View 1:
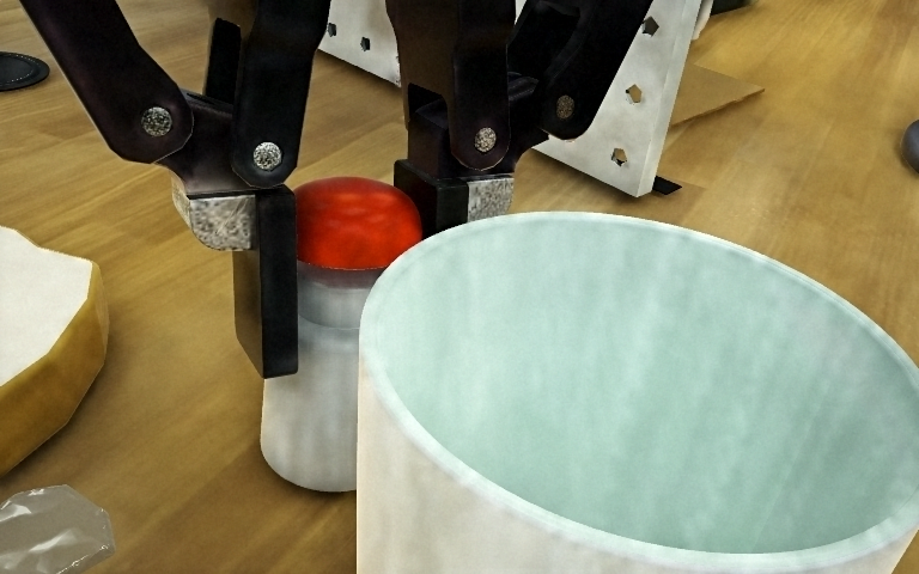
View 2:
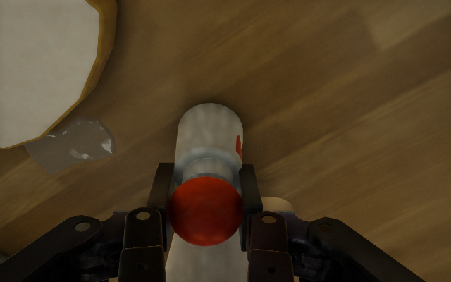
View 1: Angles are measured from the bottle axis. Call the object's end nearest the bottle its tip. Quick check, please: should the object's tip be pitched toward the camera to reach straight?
No

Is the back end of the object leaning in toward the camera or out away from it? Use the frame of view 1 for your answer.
away

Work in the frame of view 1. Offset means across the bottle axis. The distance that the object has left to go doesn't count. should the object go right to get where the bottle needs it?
no

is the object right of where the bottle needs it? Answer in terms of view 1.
yes

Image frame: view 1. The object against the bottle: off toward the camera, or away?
toward the camera

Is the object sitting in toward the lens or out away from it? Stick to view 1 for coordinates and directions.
in

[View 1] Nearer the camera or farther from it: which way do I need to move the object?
Farther from it.
